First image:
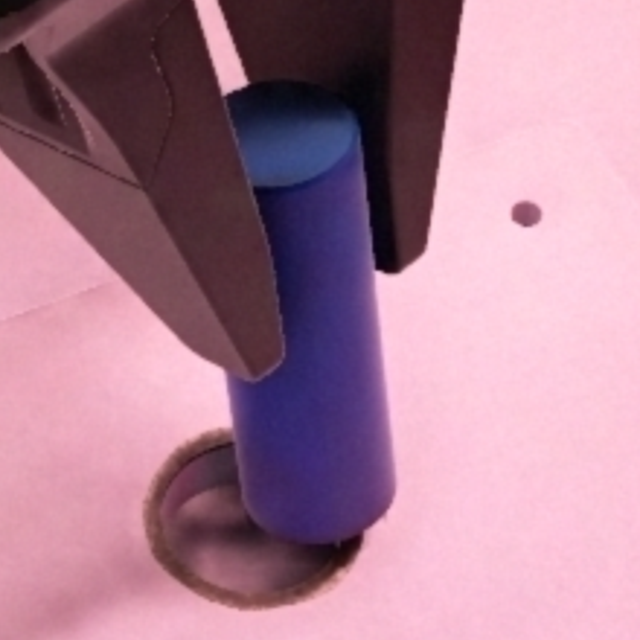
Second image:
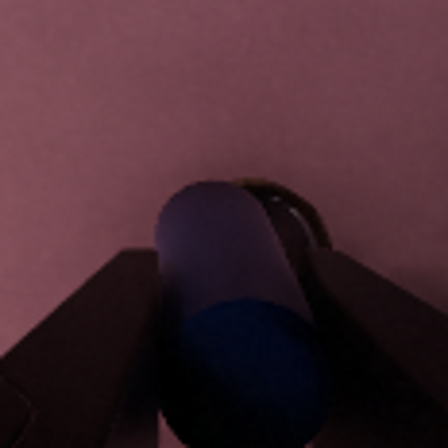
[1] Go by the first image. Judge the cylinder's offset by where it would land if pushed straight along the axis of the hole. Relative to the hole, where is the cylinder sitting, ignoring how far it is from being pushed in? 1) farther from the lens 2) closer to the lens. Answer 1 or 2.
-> 1
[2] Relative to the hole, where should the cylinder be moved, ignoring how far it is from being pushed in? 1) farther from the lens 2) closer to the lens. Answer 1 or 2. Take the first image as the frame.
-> 2
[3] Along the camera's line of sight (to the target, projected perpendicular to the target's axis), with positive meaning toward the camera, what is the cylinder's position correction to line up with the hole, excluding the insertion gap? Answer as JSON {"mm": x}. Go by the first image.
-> {"mm": 2.1}
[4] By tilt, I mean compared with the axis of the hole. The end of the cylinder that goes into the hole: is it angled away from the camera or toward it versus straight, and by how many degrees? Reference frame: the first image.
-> Toward the camera, 8°
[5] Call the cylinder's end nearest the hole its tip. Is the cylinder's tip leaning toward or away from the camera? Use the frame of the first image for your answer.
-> It's leaning toward the camera.
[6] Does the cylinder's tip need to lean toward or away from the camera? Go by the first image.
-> It needs to lean away from the camera.
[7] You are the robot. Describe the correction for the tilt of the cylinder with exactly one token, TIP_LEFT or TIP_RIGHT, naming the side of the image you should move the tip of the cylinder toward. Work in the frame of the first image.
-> TIP_LEFT
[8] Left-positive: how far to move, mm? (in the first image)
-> 6.4 mm
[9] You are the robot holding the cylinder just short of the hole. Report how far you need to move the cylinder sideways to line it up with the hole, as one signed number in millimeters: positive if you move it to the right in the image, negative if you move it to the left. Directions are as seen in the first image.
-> -6.4 mm
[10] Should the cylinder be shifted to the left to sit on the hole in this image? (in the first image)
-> Yes
